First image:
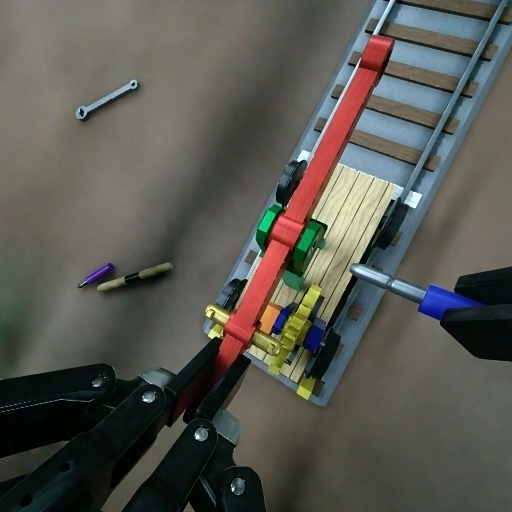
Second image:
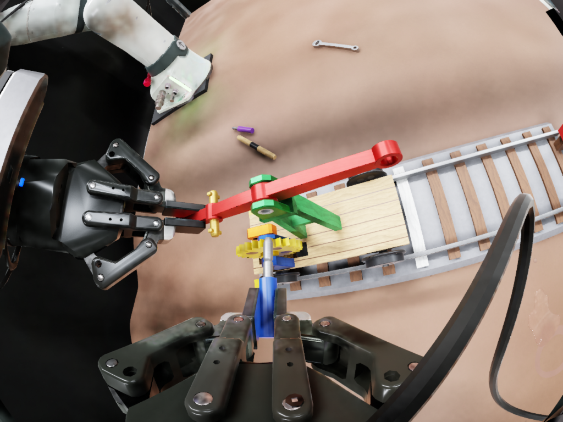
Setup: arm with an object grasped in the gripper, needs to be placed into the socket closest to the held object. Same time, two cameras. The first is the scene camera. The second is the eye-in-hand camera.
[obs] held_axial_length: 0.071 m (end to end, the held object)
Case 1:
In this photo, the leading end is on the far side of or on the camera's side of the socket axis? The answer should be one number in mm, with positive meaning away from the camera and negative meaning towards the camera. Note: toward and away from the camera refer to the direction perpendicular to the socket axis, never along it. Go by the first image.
+1
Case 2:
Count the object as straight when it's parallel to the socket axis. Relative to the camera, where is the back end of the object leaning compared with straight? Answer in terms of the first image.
Toward the camera
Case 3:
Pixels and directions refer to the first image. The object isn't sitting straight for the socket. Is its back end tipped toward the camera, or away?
Toward
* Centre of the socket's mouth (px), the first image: (313, 246)
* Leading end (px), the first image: (351, 267)
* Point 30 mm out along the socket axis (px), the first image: (373, 274)
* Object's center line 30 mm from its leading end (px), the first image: (420, 295)
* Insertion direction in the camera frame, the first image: [-0.86, -0.44, 0.26]
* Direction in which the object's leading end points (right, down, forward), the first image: [-0.79, -0.37, 0.49]
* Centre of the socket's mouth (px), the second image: (265, 211)
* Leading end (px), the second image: (268, 238)
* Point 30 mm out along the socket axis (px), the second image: (269, 250)
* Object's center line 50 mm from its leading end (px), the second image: (268, 305)
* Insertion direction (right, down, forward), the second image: [-0.11, -0.94, 0.33]
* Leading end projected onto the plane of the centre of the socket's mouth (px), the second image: (265, 212)
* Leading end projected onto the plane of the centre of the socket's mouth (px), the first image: (312, 248)
